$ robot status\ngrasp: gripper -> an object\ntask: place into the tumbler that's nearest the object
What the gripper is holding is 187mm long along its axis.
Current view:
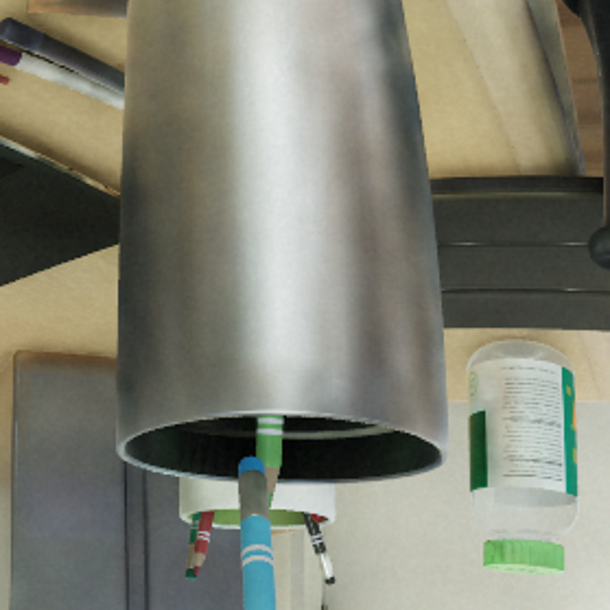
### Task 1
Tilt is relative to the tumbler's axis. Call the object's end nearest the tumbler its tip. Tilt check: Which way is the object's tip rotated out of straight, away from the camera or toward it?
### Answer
The tip is rotated 32.1° away from the camera.
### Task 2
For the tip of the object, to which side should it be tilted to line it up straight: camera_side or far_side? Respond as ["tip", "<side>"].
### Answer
["tip", "camera_side"]
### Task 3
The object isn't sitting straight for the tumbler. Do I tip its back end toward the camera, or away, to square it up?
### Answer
Away
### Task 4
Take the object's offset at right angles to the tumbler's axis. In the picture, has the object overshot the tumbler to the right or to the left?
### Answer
It has overshot to the left.
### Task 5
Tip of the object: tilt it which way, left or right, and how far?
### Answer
3.1° to the right
